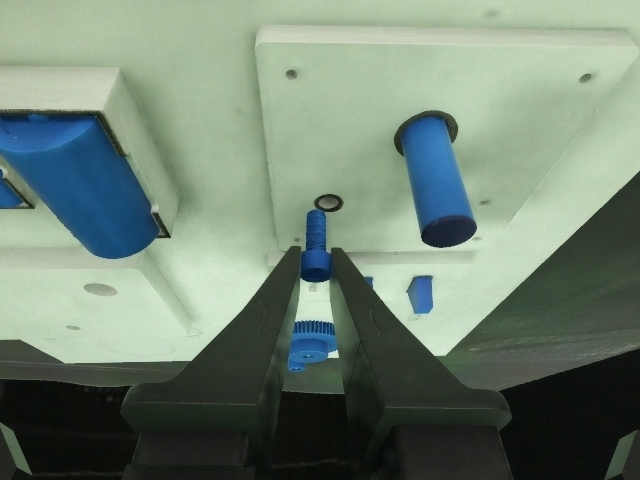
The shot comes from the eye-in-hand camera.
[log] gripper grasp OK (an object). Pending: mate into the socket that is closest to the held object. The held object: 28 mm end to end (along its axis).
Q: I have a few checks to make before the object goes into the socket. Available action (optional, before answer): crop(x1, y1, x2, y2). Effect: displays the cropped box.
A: crop(240, 160, 370, 290)
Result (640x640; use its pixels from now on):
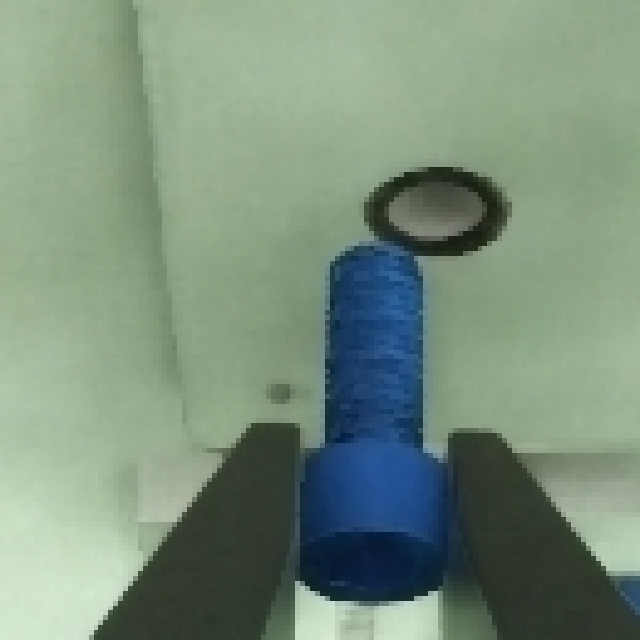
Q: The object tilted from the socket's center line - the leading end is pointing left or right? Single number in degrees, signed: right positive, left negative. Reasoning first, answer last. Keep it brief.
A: Leading end at (376, 272)
20 mm back along its center line: (373, 479)
If it were straight, that would be at (382, 480)
The difference has a component of 9.1 px left
At about 12.93 px/mm, that's 9.1 / 12.93 = 0.7 mm
Its back end leans asin(0.7 / 20) = 2° that way, so its leading end points right
So: 2
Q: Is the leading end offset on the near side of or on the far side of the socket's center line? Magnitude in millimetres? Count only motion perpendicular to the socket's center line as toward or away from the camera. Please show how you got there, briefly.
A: Leading end at (376, 272), socket at (436, 214)
Gap along the axis ≈ 9.3 mm
Pushed straight in, it lands at (373, 185)
Its miss has a component of 31.9 px to the near side
Scale that way ≈ 7.25 px/mm
Offset = 31.9 / 7.25 = 4.4 mm
So: near side, 4.4 mm
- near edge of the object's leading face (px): (374, 243)
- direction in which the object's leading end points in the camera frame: [0.01, -0.84, 0.55]
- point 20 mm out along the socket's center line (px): (446, 406)
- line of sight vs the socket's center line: 52 degrees
